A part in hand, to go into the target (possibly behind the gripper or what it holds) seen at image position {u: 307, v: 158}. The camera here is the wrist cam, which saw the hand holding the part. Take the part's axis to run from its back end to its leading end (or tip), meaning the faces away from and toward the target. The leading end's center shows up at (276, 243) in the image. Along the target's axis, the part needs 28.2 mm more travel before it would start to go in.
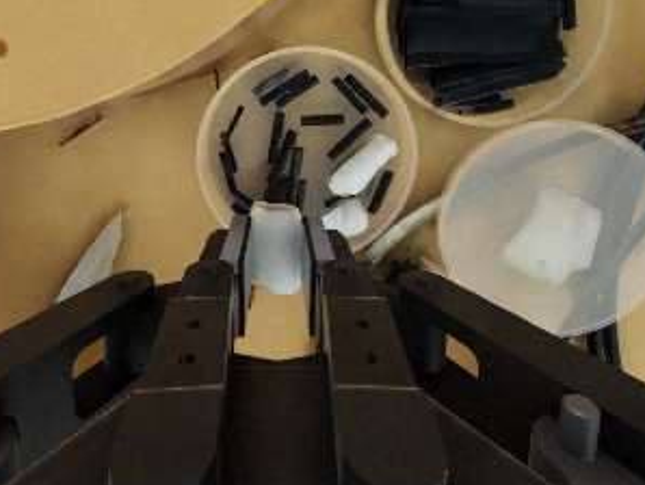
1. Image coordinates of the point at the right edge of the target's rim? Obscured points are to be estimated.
(413, 146)

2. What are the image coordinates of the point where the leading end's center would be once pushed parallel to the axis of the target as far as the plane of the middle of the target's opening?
(276, 214)

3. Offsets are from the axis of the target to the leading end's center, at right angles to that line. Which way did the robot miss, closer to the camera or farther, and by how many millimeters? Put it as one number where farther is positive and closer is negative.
+22.3 mm

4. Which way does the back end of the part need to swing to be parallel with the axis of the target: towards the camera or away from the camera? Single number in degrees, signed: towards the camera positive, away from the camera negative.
0
